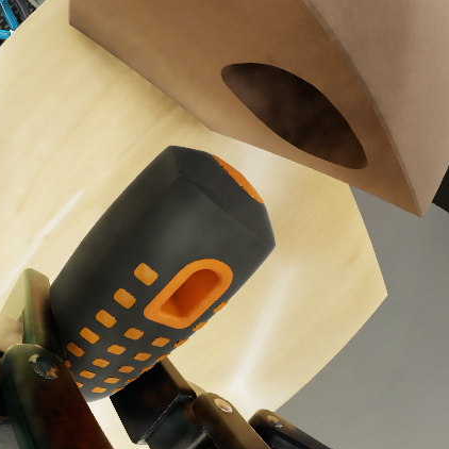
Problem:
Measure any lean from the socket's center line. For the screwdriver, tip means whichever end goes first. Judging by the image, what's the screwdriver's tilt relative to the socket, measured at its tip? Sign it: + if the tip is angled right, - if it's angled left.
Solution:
8°

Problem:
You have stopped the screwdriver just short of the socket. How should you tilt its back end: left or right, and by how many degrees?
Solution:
Right, 8°

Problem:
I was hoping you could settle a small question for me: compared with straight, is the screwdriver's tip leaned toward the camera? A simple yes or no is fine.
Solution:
Yes

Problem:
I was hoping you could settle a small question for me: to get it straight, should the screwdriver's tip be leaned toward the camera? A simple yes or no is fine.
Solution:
No

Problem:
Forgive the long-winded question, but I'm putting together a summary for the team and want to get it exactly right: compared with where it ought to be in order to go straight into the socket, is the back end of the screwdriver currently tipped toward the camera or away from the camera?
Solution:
Away

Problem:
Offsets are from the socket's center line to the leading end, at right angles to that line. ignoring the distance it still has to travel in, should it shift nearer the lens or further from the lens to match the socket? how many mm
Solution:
further from the lens, 3.6 mm

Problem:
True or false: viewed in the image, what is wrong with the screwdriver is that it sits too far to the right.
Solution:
False

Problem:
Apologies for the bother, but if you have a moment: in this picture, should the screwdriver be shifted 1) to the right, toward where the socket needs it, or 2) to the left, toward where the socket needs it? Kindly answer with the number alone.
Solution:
1

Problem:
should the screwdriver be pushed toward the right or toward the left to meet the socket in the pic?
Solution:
toward the right
